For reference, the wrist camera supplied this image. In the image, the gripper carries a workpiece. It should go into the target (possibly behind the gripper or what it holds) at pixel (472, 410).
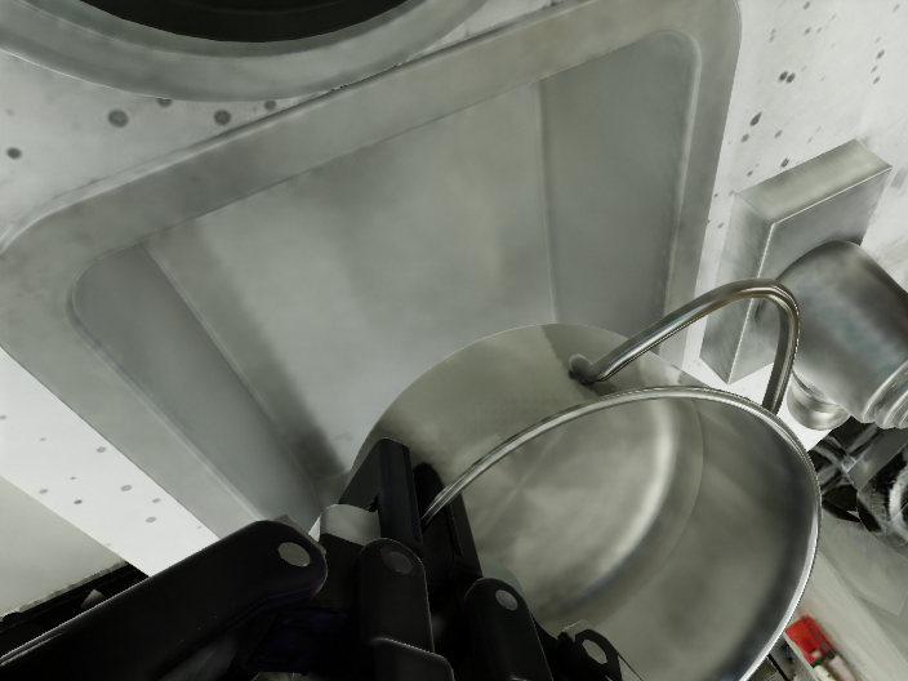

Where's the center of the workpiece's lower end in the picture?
(519, 485)
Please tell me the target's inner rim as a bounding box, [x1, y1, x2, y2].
[35, 13, 701, 617]
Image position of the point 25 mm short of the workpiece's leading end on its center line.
(551, 532)
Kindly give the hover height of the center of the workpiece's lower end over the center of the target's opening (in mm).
33.7 mm
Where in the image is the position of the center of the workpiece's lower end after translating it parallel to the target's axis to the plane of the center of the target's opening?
(473, 409)
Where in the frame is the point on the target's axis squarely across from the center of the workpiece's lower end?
(517, 486)
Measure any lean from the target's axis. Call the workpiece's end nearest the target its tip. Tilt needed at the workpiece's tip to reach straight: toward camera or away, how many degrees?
Toward, 24°
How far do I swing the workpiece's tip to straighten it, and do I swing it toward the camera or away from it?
24°, toward the camera
